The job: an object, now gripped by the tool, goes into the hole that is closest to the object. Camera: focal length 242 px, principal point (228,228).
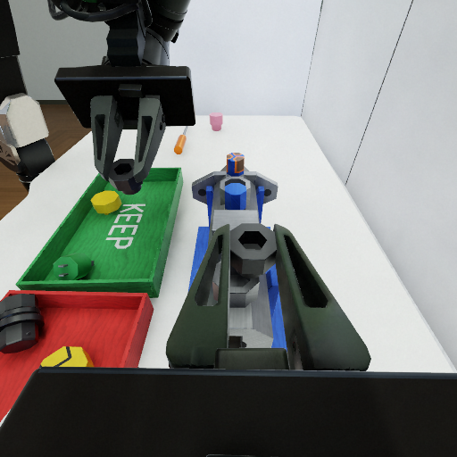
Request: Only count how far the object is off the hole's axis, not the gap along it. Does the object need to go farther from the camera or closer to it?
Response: Closer to the camera, by 1.9 mm.

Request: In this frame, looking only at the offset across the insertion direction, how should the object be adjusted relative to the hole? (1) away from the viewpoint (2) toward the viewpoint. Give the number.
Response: 2

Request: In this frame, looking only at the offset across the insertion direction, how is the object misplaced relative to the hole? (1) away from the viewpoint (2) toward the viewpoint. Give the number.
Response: 1

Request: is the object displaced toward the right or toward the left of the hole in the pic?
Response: toward the right
